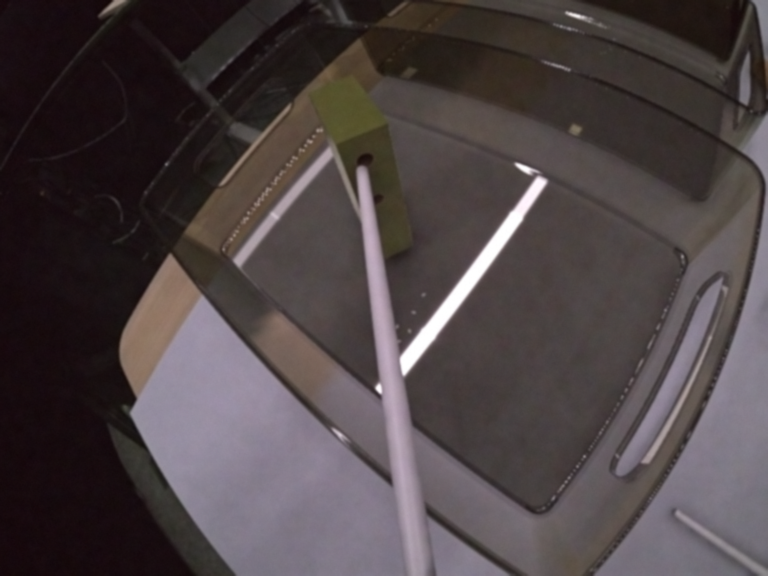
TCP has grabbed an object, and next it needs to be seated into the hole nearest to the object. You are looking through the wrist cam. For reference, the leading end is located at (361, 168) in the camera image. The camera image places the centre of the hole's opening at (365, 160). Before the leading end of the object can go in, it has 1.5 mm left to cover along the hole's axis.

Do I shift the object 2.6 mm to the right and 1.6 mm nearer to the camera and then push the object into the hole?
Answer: Not yet. Tilt the object's back end 12 degrees to the right and 10 degrees further from the camera, pivoting on its leading end. Then make that move, and guide it straight in.
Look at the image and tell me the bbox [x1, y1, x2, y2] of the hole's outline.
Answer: [356, 153, 373, 167]
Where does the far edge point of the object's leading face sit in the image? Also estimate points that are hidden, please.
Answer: (363, 173)
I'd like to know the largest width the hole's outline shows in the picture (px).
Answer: 18
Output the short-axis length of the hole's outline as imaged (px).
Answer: 13
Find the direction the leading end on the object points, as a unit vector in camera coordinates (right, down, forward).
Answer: [-0.13, -0.83, 0.55]
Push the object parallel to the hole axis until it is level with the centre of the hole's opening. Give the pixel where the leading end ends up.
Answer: (360, 166)
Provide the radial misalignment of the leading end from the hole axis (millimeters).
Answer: 3.0
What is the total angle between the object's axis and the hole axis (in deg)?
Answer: 16
